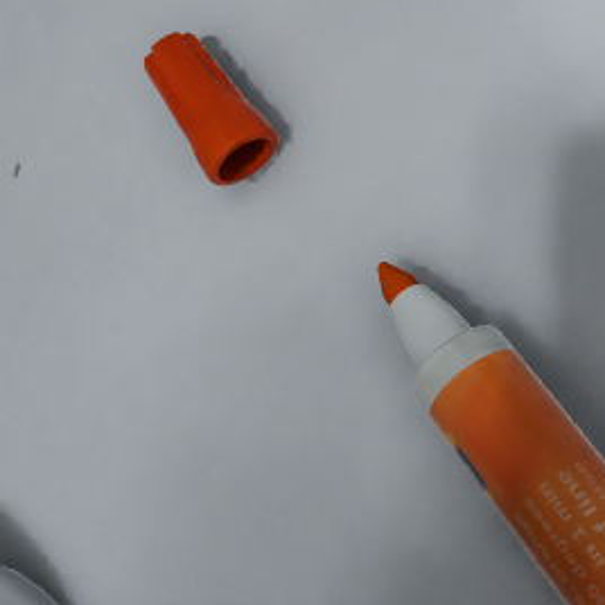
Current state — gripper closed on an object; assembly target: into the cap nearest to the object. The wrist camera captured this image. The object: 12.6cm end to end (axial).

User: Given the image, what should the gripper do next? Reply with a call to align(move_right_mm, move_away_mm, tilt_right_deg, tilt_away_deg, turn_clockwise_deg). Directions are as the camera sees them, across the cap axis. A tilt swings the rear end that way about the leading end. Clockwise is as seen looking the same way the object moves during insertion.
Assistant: align(-8.5, 2.6, -1, 12, 0)
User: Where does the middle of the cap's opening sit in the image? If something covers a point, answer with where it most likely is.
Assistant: [245, 159]
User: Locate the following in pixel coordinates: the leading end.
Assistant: [379, 263]
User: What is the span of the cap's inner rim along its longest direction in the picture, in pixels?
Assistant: 62
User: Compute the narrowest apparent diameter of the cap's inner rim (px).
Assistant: 27
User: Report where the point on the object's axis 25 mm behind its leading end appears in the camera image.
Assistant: [467, 377]
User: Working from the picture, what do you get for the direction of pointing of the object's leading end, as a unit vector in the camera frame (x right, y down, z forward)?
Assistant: [-0.49, -0.65, 0.58]
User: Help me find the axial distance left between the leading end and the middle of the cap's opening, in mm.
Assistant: 31.1
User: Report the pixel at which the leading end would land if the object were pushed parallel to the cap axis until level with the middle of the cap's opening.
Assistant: [280, 126]
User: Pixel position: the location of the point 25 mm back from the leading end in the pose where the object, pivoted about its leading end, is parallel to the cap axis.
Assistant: [470, 387]
